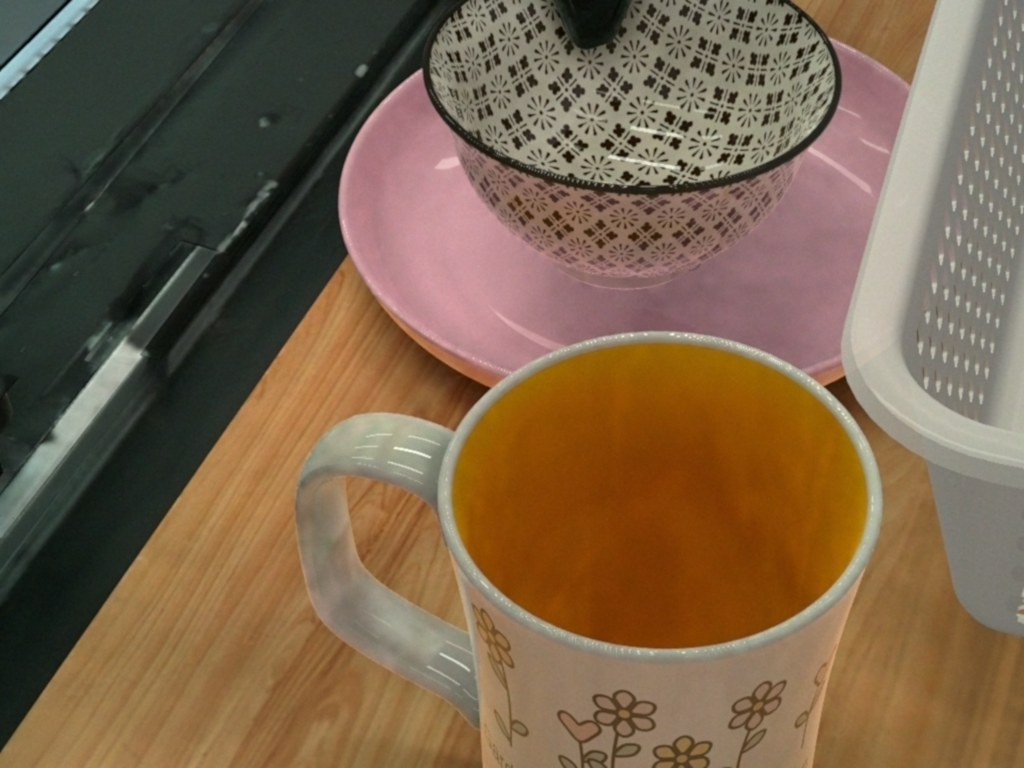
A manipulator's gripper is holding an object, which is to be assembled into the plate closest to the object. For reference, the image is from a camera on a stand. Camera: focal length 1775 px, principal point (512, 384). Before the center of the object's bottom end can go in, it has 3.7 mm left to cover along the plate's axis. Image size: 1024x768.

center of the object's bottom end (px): (620, 236)
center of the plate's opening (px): (651, 176)
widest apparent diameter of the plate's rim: 617 px
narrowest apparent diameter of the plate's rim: 380 px
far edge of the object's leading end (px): (621, 184)
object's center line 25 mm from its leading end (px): (625, 168)
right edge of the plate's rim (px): (961, 177)
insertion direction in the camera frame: [0.04, 0.71, 0.70]
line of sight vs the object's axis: 52 deg
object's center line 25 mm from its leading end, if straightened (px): (621, 170)
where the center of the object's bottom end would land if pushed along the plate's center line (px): (620, 245)

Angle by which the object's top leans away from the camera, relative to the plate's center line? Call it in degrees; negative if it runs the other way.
+2

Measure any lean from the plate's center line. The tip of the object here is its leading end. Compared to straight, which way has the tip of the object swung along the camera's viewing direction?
Toward the camera

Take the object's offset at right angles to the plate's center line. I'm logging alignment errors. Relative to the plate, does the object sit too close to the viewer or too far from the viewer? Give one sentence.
It sits too close to the viewer.

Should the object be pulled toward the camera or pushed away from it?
pushed

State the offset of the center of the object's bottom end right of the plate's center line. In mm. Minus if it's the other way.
-9

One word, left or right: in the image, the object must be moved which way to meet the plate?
right

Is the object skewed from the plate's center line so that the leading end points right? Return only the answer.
no
